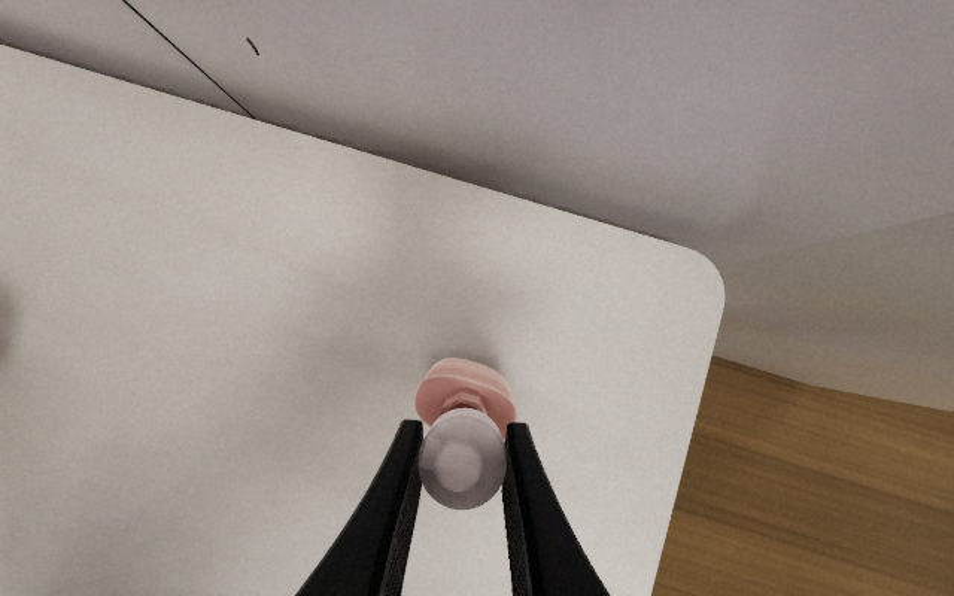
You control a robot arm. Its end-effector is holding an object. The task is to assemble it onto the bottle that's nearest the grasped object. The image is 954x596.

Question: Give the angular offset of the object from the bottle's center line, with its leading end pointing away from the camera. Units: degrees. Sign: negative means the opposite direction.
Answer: 3.9
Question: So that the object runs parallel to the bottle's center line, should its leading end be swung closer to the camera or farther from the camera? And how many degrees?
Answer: Closer, 3.9 degrees
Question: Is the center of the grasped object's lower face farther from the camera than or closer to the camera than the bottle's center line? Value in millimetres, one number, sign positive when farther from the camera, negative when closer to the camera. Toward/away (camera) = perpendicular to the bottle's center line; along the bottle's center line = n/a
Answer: 0.3
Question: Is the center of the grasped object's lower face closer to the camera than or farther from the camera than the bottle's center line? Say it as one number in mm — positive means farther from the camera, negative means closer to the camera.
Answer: 0.3
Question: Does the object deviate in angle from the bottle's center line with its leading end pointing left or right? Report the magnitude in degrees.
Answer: Right, 0.6 degrees
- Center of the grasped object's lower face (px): (464, 447)
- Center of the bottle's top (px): (462, 424)
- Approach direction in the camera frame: [0.00, 0.07, 1.00]
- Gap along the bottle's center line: 23.1 mm
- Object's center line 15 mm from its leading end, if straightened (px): (462, 467)
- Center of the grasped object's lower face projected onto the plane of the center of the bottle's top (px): (466, 425)
